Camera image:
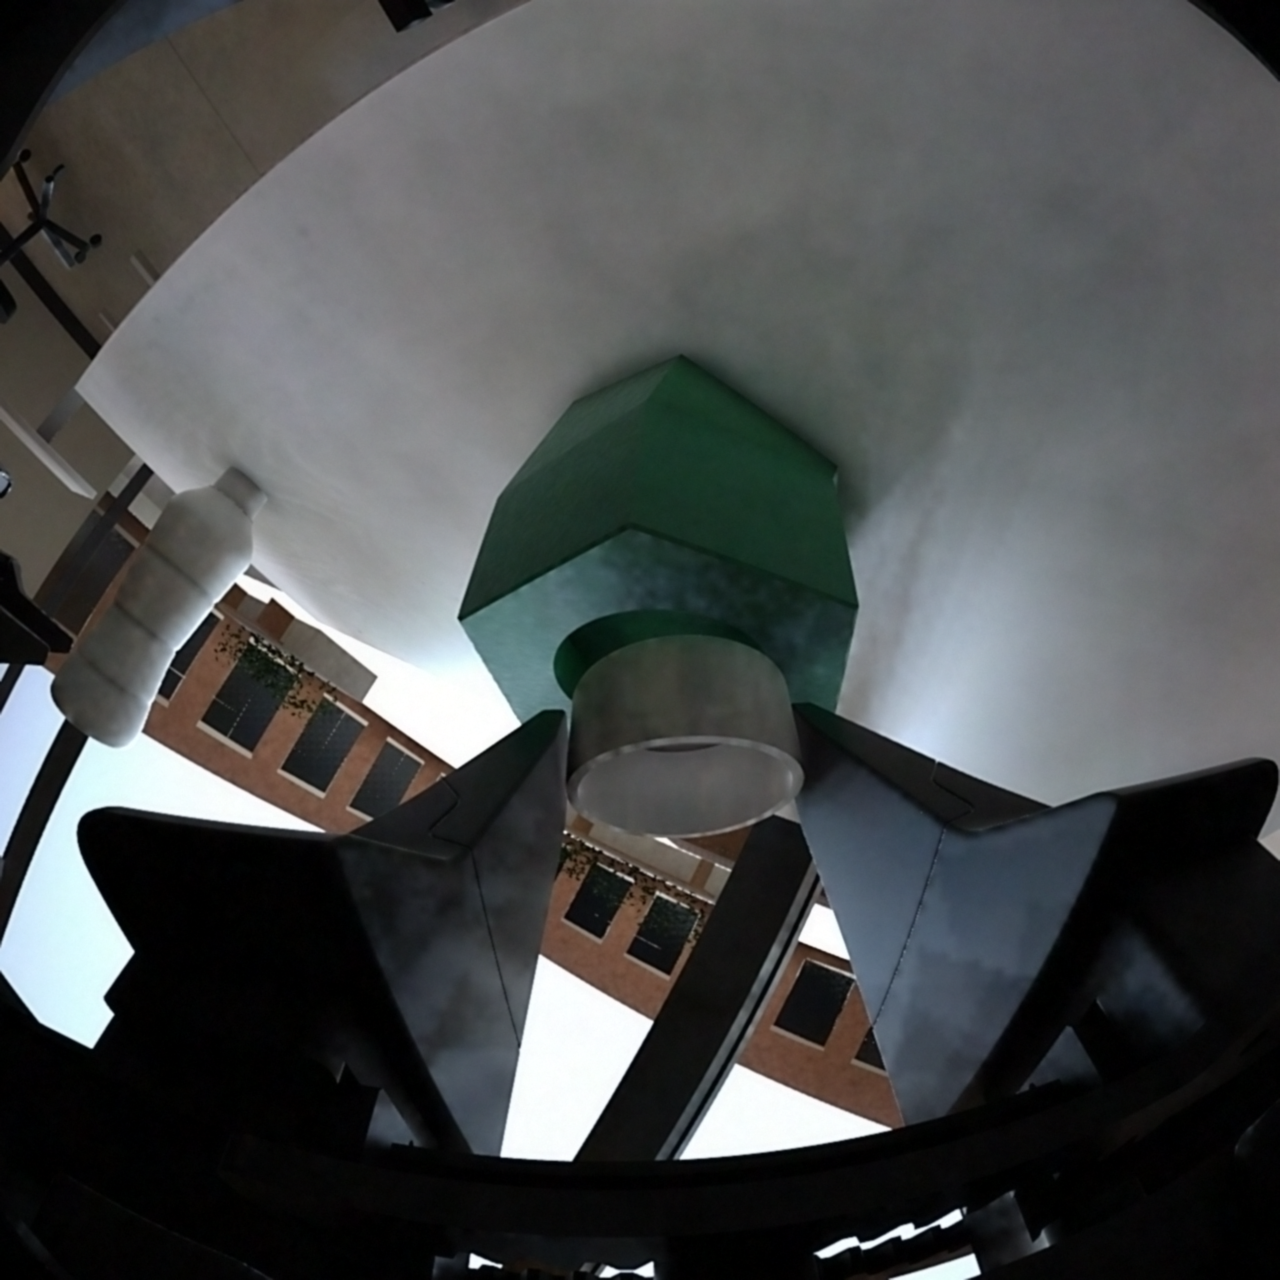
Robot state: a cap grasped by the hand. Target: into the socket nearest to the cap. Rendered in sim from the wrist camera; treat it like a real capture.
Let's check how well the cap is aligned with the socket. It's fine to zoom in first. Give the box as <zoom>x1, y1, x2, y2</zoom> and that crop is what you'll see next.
<zoom>490, 400, 1000, 910</zoom>
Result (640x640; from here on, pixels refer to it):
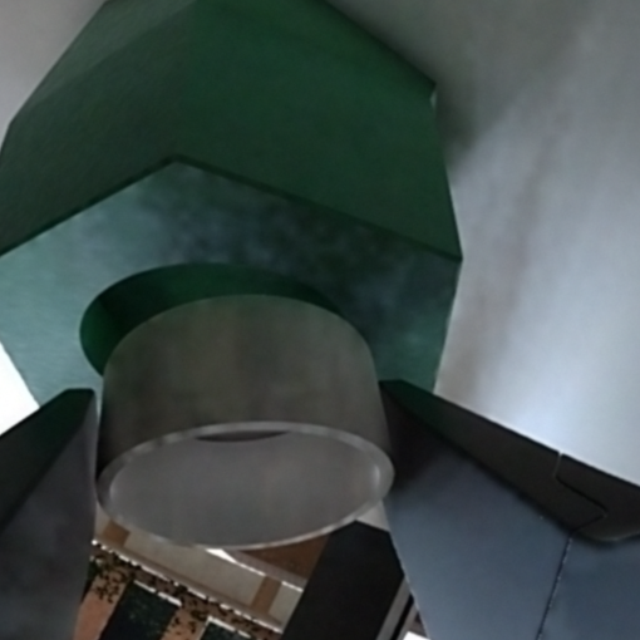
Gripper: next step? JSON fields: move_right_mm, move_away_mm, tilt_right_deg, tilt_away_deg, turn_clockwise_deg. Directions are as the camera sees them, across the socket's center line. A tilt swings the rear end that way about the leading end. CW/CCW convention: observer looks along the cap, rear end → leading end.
{"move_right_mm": -3.4, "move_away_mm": 1.1, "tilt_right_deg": -5, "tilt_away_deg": 2, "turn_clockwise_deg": 0}
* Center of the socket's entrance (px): (216, 351)
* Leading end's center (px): (238, 372)
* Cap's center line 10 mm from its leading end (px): (242, 433)
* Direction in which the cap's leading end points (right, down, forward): [-0.01, -0.78, 0.62]
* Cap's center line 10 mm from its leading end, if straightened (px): (235, 435)
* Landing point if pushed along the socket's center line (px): (239, 349)
